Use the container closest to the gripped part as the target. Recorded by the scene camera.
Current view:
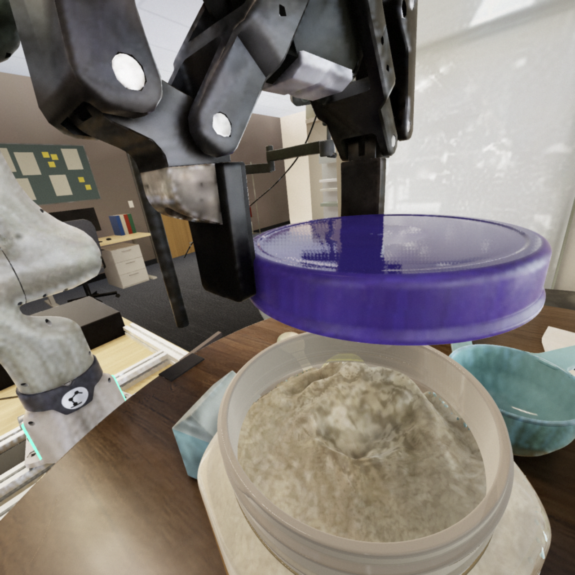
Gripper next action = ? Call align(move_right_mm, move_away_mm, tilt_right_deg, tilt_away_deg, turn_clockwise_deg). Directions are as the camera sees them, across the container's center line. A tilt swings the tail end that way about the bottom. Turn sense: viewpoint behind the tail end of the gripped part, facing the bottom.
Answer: align(-8.1, -27.1, -1, 0, 0)
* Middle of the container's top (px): (348, 390)
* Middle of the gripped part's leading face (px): (373, 273)
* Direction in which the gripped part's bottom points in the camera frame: [0.08, 0.92, 0.37]
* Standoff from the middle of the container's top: 32.0 mm
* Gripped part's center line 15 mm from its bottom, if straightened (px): (374, 233)
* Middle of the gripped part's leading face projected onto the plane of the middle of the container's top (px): (371, 345)
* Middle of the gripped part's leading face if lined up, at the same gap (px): (347, 304)
